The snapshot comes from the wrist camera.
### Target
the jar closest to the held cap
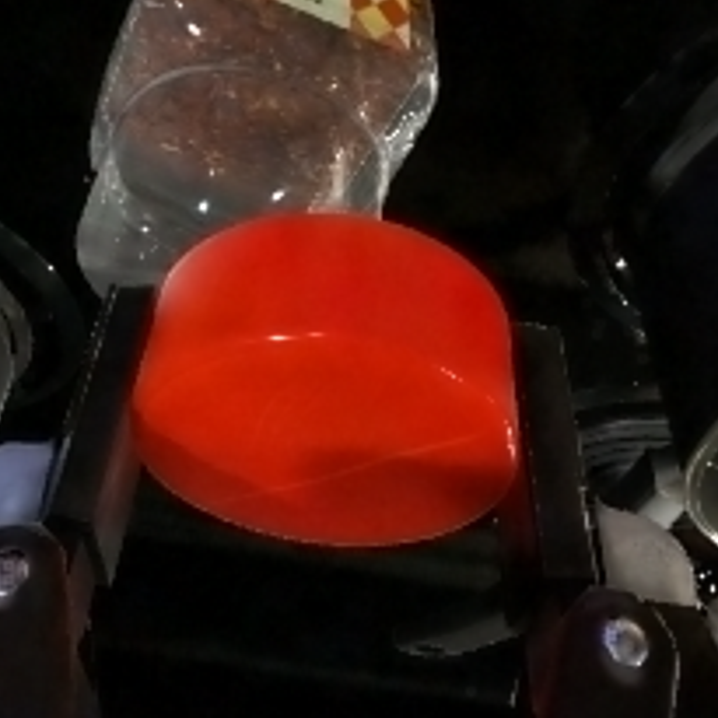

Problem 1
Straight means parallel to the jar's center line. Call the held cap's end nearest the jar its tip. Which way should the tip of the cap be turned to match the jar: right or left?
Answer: Left

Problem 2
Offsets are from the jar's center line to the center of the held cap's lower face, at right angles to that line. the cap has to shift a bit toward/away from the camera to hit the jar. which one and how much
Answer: toward, 3.6 mm

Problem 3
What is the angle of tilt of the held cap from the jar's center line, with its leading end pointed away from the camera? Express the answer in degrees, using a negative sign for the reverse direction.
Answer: +4

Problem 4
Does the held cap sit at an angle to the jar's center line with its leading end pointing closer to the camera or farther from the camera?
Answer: Farther

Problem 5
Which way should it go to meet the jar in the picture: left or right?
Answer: Left

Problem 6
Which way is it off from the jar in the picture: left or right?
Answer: Right
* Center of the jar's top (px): (228, 272)
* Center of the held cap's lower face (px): (330, 334)
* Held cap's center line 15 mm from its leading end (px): (322, 417)
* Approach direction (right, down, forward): [0.07, -0.70, 0.71]
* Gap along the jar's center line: 7.1 mm
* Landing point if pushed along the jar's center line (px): (332, 297)
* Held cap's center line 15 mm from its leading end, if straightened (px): (325, 421)
